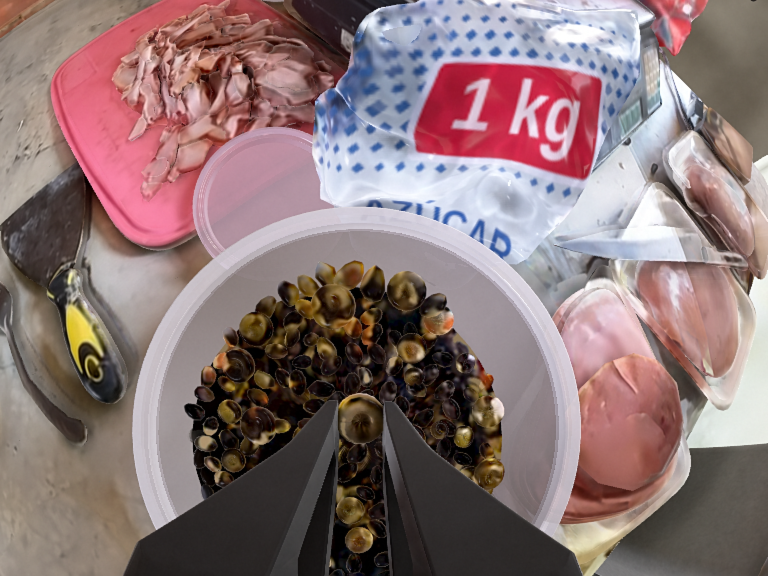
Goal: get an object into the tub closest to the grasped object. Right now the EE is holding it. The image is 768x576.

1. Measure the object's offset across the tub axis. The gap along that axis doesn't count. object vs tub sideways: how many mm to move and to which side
5.3 mm, right
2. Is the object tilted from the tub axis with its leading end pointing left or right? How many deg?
left, 5.3°
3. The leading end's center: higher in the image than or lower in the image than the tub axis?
higher
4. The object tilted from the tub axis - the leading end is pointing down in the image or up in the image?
up
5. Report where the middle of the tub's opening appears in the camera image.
[366, 433]
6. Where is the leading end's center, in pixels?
[358, 414]
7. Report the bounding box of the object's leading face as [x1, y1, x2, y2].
[334, 391, 382, 437]
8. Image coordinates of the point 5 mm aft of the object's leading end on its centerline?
[361, 421]
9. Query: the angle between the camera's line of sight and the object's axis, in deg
22.6°
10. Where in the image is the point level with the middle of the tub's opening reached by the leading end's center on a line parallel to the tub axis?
[352, 416]
